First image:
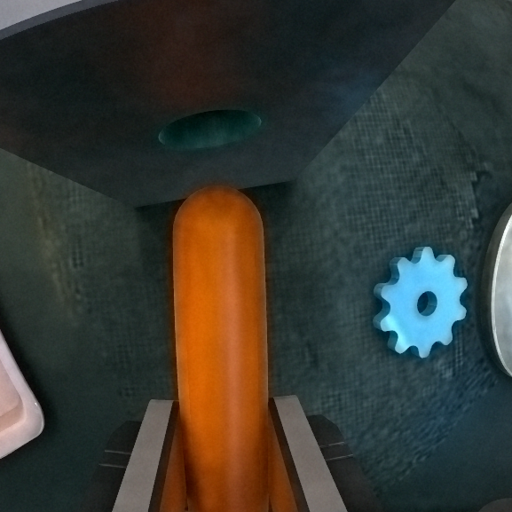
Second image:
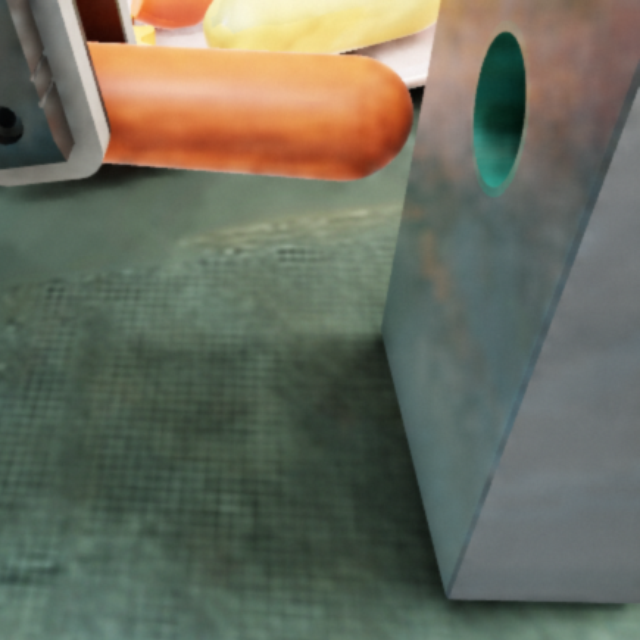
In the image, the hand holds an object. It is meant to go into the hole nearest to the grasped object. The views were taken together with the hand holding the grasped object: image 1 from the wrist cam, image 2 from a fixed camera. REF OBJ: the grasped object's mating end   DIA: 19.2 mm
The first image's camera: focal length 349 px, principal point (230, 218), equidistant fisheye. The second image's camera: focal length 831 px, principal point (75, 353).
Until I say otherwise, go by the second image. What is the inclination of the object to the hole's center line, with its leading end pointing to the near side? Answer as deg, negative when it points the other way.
5

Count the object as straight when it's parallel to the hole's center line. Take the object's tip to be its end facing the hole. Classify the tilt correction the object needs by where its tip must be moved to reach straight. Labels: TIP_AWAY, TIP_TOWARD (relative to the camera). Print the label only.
TIP_AWAY

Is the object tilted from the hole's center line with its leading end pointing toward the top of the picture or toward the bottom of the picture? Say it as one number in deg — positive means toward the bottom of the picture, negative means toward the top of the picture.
7

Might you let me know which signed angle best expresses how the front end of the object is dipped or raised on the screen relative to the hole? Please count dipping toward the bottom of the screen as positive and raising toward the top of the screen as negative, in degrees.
+7°

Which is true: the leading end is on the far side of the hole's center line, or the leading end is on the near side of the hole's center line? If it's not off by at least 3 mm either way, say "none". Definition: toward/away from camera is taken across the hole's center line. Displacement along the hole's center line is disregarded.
none
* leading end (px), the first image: (217, 186)
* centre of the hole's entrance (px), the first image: (210, 131)
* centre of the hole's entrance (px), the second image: (497, 111)
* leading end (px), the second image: (412, 123)
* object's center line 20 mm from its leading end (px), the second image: (280, 115)
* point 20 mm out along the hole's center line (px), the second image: (359, 119)
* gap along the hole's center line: 11.9 mm
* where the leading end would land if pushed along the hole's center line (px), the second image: (494, 118)
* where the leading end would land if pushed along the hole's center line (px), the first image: (208, 134)

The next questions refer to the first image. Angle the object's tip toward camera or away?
toward
